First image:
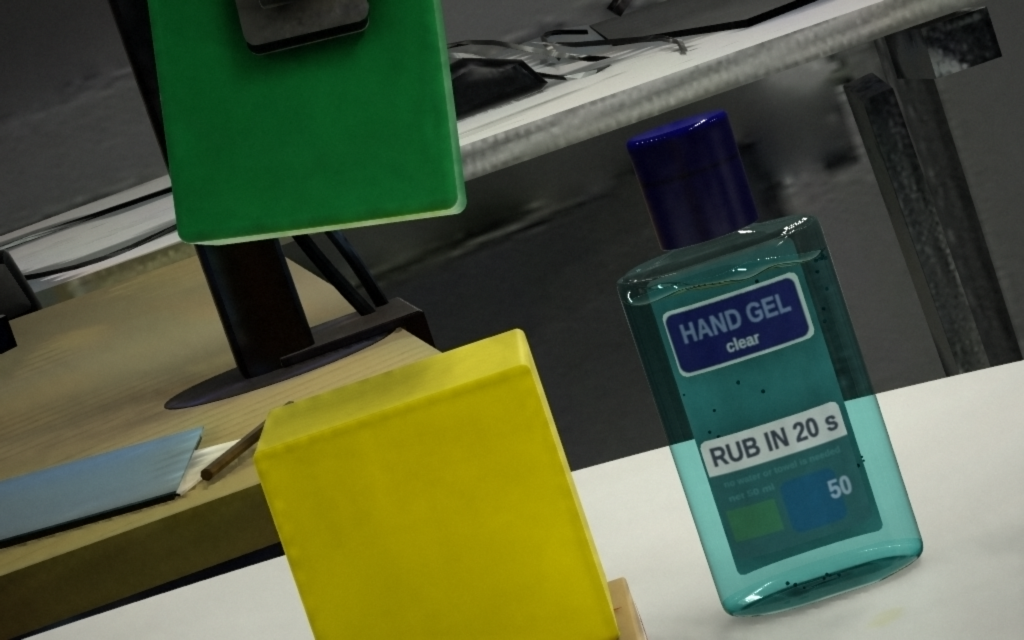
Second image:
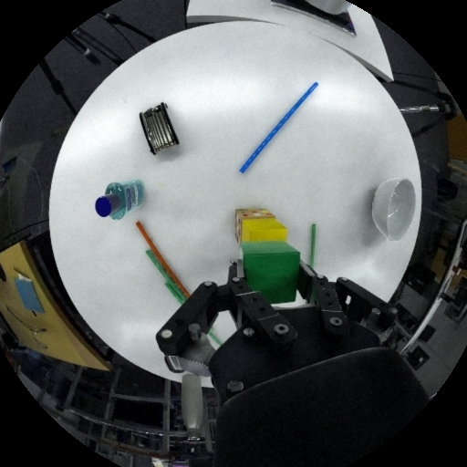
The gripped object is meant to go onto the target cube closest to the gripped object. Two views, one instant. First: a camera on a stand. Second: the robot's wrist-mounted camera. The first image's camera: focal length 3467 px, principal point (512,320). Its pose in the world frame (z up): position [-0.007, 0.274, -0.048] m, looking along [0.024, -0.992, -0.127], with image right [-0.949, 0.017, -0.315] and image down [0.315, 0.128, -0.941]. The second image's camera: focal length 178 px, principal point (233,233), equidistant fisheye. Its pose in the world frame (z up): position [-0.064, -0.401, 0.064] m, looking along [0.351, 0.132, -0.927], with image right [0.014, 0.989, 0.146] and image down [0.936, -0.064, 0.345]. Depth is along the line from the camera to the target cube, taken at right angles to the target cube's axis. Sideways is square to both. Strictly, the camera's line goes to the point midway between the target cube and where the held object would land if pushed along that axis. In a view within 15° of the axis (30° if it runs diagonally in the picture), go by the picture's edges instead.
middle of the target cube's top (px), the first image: (391,387)
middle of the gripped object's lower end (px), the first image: (328,228)
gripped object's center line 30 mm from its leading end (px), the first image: (307,63)
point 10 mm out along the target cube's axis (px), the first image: (373,334)
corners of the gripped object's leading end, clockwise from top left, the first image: (178,245), (458,209), (468,213), (209,247)
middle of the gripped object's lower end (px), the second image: (262,262)
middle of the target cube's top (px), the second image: (268,248)
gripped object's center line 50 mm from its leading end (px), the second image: (272,280)
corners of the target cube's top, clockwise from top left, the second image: (249,230), (287,228), (284,263), (248,267)
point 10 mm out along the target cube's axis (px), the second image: (270,251)
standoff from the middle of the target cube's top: 28.6 mm
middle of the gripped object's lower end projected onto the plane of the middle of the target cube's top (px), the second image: (255,251)
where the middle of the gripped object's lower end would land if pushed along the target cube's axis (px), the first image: (379,378)

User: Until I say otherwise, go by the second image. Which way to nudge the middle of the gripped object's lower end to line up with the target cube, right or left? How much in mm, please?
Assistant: right, 15.4 mm

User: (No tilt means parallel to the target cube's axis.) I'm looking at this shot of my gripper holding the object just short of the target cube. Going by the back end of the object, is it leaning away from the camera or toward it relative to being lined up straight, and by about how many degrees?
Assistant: Toward the camera, 13°

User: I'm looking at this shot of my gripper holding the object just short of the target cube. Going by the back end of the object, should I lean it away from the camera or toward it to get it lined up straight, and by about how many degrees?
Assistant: Away from the camera, 13°

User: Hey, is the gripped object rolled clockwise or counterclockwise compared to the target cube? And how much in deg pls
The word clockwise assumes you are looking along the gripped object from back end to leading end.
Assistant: clockwise, 1°

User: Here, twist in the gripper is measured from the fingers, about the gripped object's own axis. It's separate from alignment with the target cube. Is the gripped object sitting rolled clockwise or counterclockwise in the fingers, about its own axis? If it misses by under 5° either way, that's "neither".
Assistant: neither

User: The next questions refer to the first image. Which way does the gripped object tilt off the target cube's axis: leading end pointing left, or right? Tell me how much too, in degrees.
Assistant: left, 11°

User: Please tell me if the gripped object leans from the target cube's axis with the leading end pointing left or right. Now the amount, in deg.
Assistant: left, 11°

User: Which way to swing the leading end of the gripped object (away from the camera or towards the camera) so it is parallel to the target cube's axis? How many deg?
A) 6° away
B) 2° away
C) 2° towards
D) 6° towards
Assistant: A

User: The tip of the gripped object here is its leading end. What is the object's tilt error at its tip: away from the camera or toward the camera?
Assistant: The tip is off by 6° toward the camera.
